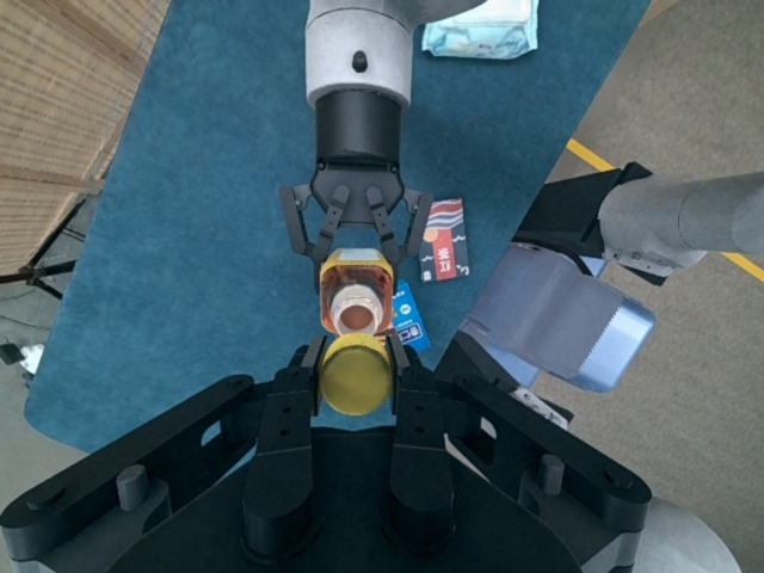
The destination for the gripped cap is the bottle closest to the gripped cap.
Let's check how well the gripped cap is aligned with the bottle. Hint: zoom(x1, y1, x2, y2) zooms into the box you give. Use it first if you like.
zoom(290, 270, 450, 430)
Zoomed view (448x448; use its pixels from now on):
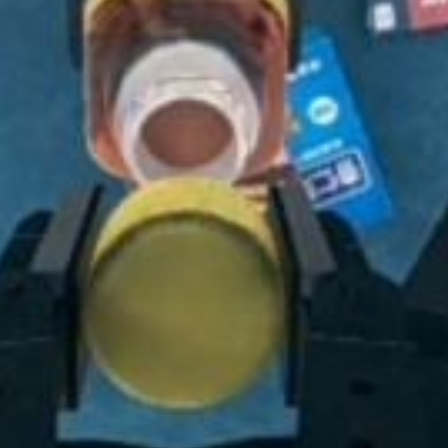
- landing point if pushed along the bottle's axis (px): (186, 192)
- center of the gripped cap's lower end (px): (186, 261)
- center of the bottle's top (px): (186, 148)

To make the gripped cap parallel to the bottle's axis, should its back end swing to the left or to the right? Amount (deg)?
0 deg
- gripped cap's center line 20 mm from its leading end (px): (184, 313)

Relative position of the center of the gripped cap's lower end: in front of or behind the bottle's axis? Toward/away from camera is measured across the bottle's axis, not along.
behind

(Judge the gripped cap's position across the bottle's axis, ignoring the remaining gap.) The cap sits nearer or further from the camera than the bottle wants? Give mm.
Further, 9.5 mm.

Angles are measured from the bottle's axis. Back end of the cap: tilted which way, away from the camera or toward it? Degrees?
Toward the camera, 4°

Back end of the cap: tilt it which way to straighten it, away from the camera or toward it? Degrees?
Away from the camera, 4°
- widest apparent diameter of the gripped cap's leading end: 180 px
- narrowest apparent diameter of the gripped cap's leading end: 170 px
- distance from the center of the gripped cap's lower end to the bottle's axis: 9.5 mm
